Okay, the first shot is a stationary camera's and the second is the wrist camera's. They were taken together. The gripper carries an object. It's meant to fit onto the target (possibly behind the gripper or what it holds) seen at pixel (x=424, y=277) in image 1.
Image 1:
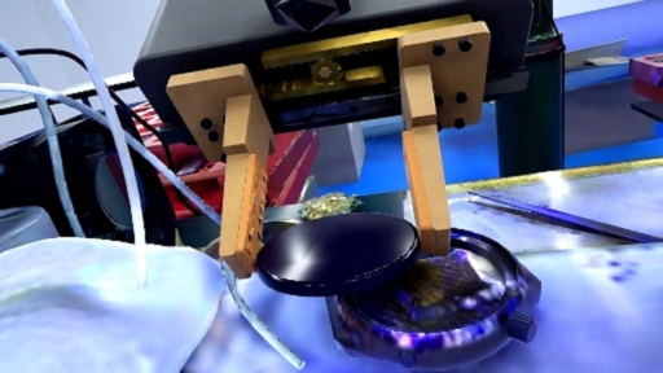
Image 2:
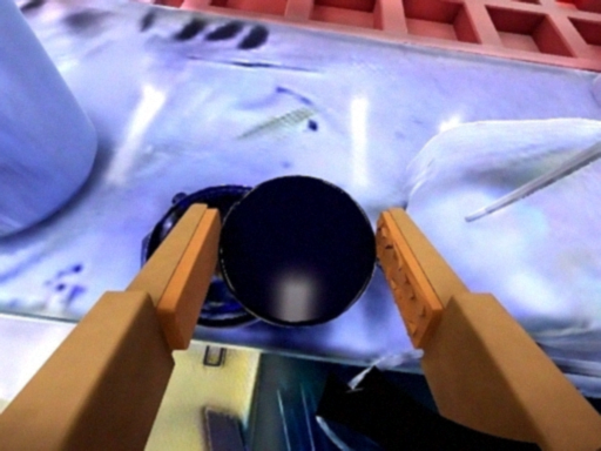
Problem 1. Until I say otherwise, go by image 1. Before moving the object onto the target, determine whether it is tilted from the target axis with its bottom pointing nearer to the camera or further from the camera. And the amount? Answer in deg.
6.4 degrees nearer
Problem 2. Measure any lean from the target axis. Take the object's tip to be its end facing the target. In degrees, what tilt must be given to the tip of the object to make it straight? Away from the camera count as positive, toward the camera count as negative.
+6.4°
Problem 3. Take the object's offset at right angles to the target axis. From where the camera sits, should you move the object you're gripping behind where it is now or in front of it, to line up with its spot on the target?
In front
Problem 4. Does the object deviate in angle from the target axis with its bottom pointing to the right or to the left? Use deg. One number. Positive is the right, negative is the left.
-2.6
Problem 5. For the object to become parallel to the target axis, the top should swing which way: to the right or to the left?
Left
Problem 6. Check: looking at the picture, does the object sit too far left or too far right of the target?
Too far left
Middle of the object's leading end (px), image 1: (338, 251)
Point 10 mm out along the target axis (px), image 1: (420, 245)
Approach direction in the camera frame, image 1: [0.21, 0.90, 0.38]
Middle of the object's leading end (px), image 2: (297, 245)
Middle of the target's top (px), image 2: (227, 246)
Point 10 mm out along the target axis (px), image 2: (222, 231)
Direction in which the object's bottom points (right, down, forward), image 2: [-0.05, 0.38, 0.92]
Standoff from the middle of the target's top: 9.6 mm
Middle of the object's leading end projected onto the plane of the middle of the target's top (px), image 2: (295, 258)
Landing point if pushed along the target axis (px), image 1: (345, 280)
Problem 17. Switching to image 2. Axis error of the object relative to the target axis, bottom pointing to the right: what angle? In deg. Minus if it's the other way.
3.1
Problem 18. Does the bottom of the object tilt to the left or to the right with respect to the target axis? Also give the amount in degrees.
3.1 degrees right
